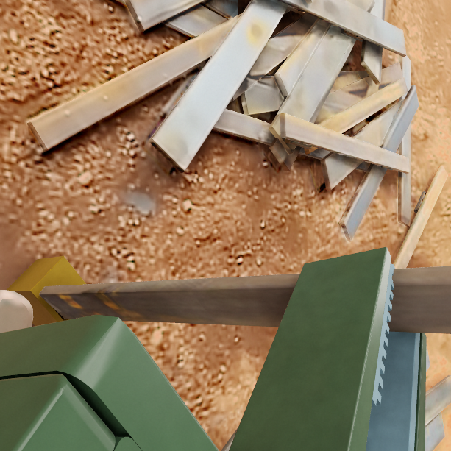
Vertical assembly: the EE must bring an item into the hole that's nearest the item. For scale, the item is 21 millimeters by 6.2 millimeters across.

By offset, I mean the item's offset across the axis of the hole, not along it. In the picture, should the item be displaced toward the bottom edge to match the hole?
Yes

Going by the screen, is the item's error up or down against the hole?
The error is up on the screen.

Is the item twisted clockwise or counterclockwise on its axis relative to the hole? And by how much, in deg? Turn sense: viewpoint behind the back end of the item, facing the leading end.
6 degrees counterclockwise

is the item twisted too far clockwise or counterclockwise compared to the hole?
counterclockwise

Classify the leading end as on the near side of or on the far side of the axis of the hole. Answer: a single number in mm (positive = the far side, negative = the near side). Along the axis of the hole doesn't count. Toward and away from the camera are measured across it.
-3.0

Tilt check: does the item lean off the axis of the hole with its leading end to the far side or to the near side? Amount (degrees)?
1 degree to the far side

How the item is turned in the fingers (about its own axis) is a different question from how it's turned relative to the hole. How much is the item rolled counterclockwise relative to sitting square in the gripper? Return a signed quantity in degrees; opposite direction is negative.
9

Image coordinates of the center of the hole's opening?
[58, 305]

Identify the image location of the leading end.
[55, 302]

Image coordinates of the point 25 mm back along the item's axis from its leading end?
[80, 302]

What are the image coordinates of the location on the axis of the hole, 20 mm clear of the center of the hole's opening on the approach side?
[79, 305]

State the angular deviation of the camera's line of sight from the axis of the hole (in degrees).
31

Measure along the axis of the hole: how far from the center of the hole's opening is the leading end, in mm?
1.8 mm

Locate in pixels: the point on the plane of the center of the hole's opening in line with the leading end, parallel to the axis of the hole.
[53, 302]
